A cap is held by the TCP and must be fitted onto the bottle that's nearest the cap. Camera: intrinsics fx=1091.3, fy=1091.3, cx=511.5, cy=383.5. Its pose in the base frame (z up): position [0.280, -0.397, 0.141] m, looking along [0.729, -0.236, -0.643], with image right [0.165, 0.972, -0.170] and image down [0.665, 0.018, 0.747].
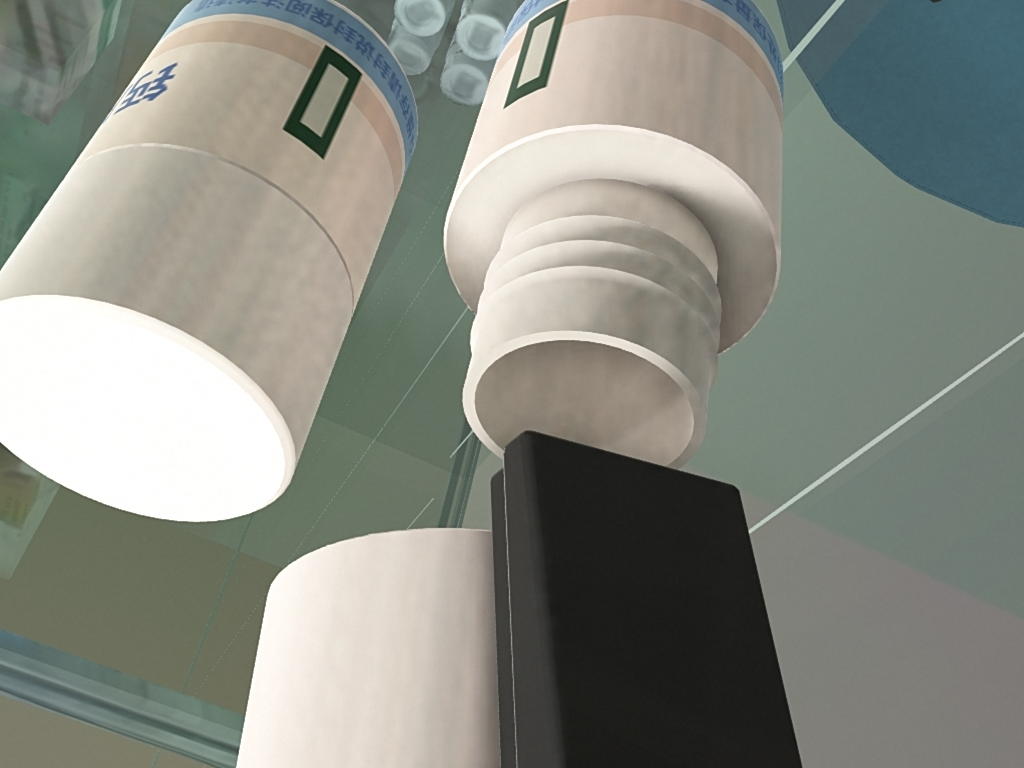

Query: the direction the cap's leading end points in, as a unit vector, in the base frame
[-0.12, -0.11, -0.99]
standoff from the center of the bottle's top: 21 mm
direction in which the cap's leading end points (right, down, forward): [0.04, -0.82, 0.57]
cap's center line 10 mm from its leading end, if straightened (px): (448, 712)
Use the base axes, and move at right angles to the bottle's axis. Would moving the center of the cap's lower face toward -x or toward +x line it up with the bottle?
-x
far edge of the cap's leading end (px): (458, 687)
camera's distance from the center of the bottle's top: 11.6 cm
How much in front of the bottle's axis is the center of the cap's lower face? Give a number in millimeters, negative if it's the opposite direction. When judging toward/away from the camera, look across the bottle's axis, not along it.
-10
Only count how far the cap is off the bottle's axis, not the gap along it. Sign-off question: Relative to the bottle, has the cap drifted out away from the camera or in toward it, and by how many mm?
Out away from the camera, 10 mm
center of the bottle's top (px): (582, 416)
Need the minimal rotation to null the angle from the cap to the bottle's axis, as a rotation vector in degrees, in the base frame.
[6, -7, 0]
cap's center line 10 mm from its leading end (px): (462, 717)
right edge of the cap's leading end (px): (666, 633)
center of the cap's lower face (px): (469, 619)
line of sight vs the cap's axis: 67°
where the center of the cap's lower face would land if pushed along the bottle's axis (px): (504, 457)
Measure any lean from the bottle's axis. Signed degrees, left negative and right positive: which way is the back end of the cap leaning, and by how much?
+8°
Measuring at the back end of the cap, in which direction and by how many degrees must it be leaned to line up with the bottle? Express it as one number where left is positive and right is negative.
+8°
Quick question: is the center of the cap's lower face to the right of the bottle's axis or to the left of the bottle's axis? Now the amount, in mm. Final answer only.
7 mm left
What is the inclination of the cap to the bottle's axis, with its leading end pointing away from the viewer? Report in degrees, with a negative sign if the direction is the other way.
-5
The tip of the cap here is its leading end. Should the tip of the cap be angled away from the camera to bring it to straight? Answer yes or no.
yes
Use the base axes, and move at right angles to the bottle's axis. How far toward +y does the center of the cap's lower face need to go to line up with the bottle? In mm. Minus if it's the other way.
10
